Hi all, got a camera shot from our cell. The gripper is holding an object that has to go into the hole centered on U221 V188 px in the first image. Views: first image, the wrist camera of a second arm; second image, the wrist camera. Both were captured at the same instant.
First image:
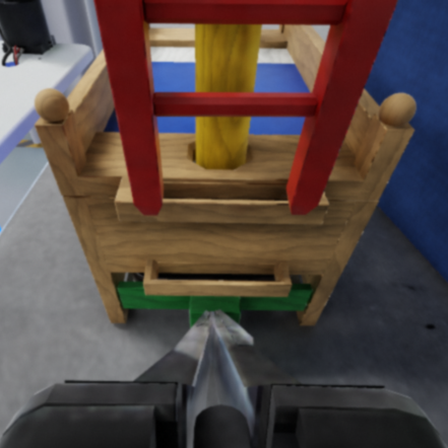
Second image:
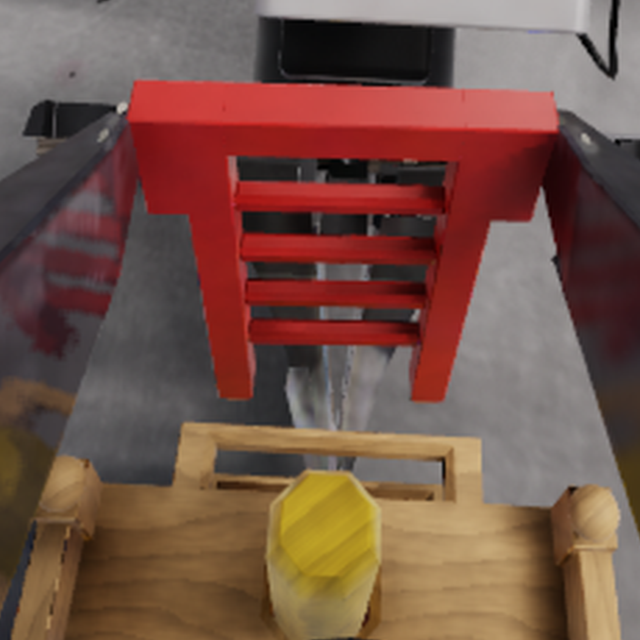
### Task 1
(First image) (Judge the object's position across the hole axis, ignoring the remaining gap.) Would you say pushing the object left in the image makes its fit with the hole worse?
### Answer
No

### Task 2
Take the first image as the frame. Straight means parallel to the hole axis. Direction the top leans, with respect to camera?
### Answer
Toward the camera.

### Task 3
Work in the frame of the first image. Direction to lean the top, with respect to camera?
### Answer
Away from the camera.

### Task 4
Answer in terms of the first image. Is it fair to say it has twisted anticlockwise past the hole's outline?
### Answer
Yes

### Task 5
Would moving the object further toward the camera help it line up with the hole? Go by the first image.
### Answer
No

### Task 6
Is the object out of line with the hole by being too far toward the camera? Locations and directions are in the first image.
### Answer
Yes
